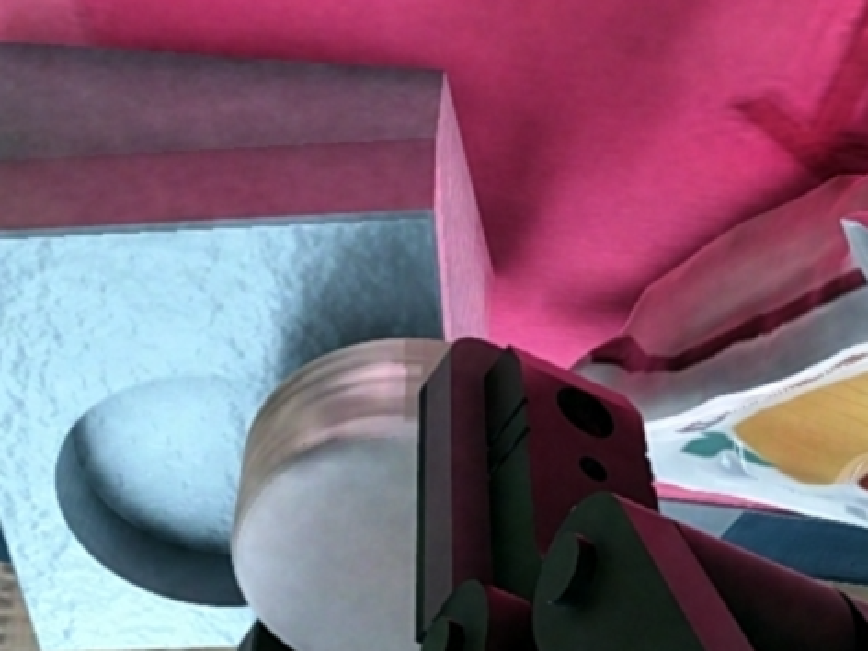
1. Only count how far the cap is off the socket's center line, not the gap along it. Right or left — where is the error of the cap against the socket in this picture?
Right
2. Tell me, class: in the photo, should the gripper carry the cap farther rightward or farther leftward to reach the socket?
It should carry it farther leftward.
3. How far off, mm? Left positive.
-24.5 mm
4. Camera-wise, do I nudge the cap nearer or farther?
farther
